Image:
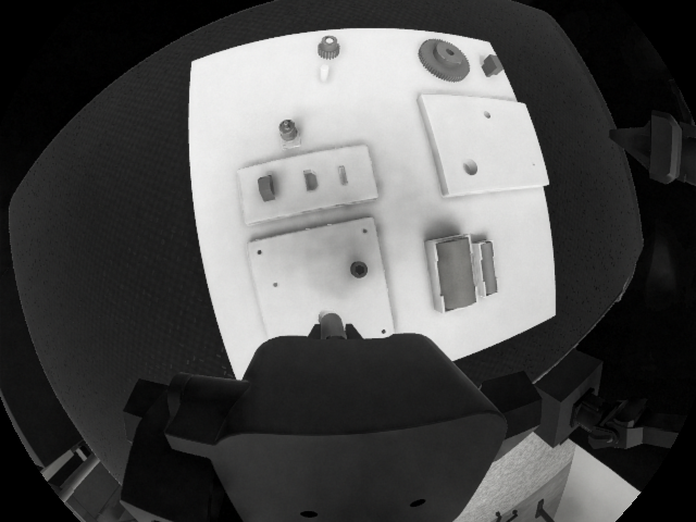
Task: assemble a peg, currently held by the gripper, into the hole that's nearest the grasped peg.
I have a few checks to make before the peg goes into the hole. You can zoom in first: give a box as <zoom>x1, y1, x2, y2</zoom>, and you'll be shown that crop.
<zoom>280, 270, 390, 380</zoom>
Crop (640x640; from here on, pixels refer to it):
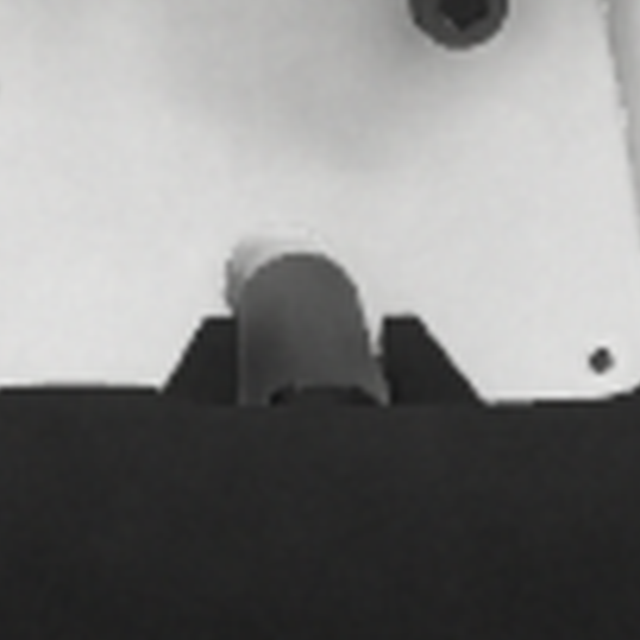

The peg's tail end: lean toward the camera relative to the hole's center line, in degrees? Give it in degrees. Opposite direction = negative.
0
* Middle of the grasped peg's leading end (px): (299,310)
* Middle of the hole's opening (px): (281,283)
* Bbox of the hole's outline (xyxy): [223, 226, 339, 338]
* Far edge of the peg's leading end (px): (307,367)
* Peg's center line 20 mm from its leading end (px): (307,360)
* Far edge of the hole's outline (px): (288,338)
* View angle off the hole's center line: 16°
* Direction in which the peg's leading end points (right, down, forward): [-0.10, -0.06, 0.99]

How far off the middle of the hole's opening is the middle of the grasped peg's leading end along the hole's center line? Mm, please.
Hard to tell from this far: about 16 to 39 mm. A closer look would help.
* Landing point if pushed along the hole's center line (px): (292,261)
